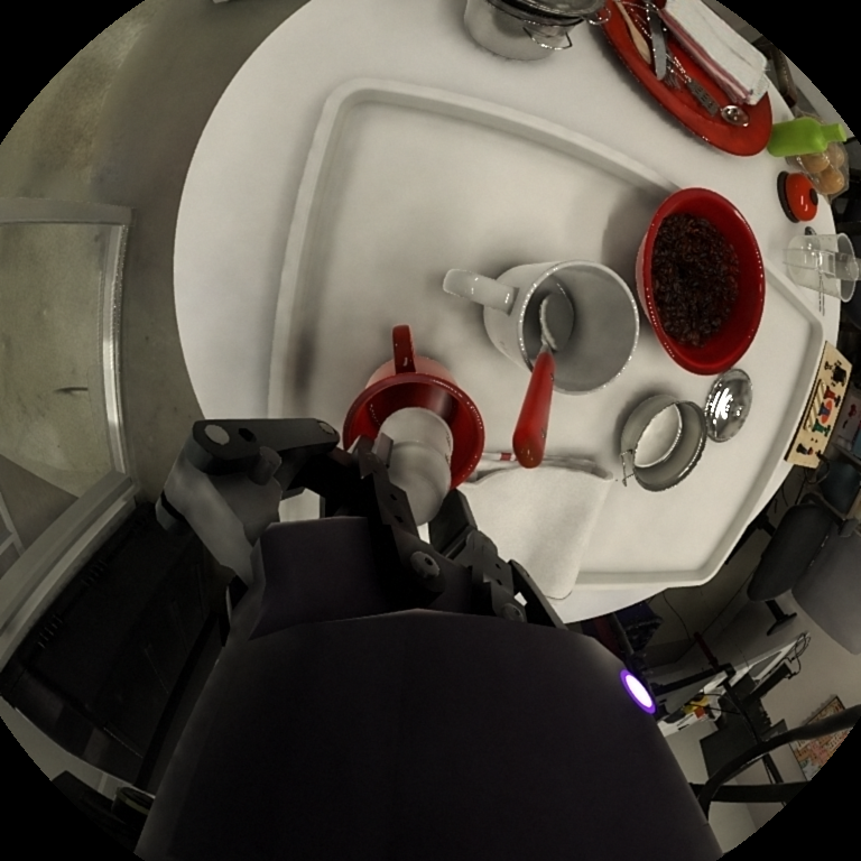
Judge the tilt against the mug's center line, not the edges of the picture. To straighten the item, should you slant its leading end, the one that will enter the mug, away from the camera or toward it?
toward
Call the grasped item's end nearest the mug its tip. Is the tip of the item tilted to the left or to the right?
The tip is tilted to the right.
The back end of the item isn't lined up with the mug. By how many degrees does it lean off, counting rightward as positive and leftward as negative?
-3°
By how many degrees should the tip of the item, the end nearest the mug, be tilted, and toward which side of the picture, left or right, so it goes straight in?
3° to the left
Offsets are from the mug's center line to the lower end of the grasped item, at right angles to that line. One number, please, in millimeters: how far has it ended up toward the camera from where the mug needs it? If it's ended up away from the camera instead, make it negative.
+5 mm
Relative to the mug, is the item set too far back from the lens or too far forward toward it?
Too far forward toward the lens, 5 mm.
